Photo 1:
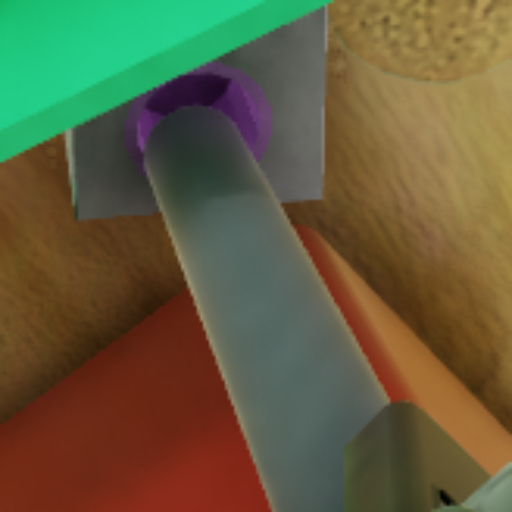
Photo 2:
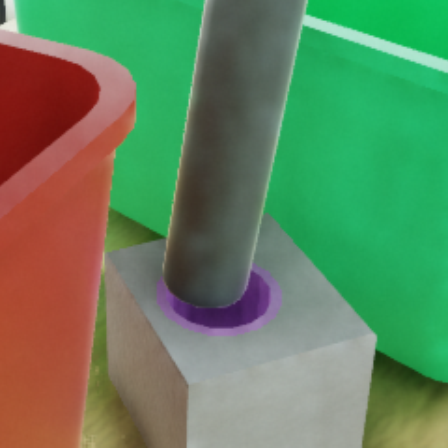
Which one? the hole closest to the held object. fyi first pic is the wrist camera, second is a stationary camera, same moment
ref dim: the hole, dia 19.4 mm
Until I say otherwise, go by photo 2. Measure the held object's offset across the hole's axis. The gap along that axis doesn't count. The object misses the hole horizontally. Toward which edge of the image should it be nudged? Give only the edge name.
right
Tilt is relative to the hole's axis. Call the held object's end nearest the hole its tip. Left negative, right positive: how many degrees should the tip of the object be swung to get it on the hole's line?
7°
